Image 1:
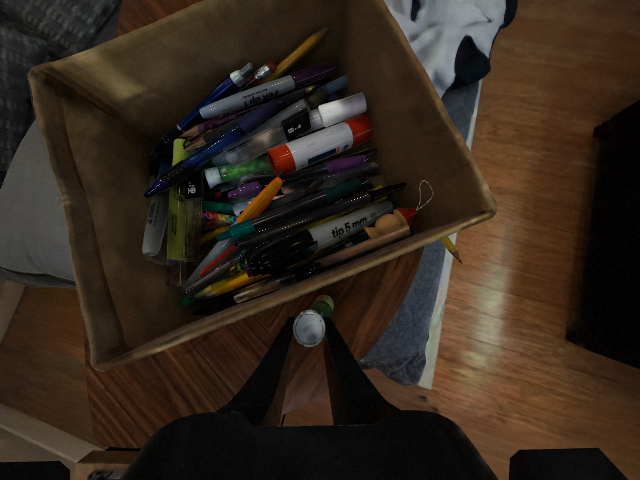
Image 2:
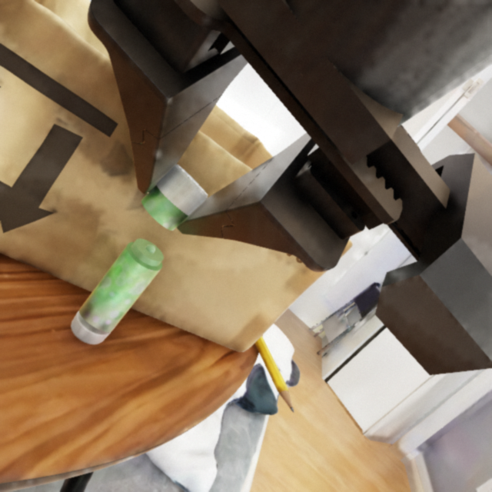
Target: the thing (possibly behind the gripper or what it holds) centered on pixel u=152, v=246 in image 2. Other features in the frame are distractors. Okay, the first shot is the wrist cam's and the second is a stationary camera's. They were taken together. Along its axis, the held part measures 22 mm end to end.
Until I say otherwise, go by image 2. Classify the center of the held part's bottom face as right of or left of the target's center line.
left

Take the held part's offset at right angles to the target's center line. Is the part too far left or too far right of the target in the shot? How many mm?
Left, 6.6 mm

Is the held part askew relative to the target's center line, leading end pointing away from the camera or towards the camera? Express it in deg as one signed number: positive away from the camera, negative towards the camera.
-7.4

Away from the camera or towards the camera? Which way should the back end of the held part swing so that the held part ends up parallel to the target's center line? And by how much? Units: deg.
towards, 7.4°

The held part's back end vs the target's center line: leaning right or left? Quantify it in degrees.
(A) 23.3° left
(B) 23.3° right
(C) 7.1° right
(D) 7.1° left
C

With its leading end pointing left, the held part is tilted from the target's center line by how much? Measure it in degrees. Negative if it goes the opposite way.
7.1

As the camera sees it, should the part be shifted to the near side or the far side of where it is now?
the far side

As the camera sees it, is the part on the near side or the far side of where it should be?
the near side
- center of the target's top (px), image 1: [320, 314]
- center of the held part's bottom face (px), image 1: [309, 324]
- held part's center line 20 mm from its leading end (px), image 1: [309, 329]
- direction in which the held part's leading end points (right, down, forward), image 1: [-0.06, 0.25, 0.97]
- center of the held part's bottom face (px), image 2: [157, 214]
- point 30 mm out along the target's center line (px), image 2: [192, 196]
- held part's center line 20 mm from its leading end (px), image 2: [190, 182]
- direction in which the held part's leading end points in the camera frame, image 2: [-0.73, 0.67, 0.14]
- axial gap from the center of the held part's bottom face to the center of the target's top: 14.6 mm
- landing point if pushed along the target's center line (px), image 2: [138, 239]
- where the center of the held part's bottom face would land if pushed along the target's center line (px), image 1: [311, 318]
